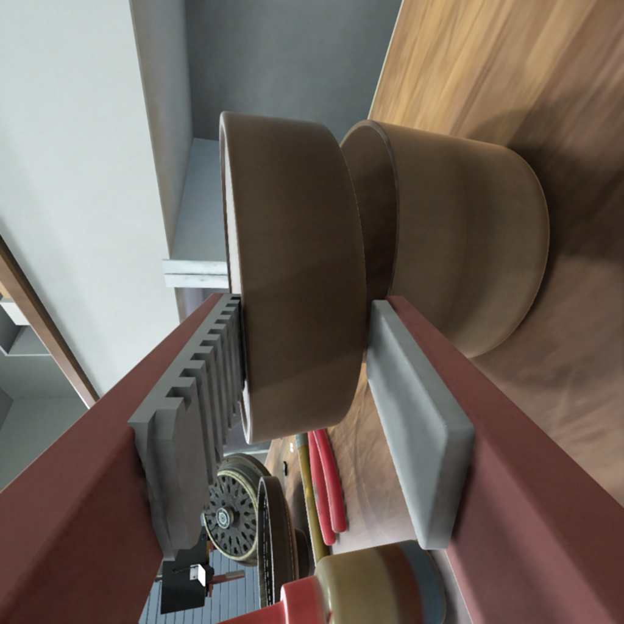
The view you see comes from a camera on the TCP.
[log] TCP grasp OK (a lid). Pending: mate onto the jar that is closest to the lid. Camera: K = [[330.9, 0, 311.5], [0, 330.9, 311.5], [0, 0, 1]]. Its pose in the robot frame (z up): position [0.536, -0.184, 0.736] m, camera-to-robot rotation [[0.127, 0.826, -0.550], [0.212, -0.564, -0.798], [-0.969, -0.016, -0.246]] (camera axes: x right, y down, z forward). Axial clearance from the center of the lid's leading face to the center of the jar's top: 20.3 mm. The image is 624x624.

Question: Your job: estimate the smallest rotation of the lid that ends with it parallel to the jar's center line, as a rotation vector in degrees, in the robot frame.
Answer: [-2, -5, 0]
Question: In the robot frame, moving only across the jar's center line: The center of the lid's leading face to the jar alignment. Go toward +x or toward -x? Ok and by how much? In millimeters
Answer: 25.3 mm -x
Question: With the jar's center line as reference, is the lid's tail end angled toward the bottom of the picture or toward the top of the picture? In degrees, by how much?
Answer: 5° down
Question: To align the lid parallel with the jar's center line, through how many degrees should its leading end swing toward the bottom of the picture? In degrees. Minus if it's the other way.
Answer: +5
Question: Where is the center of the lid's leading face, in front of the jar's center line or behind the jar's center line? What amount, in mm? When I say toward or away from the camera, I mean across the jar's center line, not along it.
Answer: 23.0 mm in front
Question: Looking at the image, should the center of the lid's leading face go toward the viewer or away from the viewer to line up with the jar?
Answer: away
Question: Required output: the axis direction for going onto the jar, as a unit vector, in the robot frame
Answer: [0.00, 0.00, -1.00]
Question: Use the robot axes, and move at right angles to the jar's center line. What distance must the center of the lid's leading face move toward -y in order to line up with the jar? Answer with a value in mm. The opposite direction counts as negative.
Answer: +7.8
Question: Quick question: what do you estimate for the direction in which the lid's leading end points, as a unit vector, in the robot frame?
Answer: [-0.09, 0.04, -1.00]
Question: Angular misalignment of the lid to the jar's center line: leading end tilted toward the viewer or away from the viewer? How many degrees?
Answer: 2° away
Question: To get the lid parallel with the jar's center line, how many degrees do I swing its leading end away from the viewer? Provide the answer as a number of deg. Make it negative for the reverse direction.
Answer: -2
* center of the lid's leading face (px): [307, 281]
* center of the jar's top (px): [342, 249]
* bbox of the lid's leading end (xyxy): [280, 121, 366, 426]
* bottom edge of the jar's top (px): [335, 359]
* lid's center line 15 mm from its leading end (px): [264, 284]
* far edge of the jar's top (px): [314, 251]
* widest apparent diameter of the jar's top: 245 px
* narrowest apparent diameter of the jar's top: 83 px
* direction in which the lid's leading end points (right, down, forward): [0.96, -0.08, 0.26]
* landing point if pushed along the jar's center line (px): [361, 283]
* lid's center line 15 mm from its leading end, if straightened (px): [264, 280]
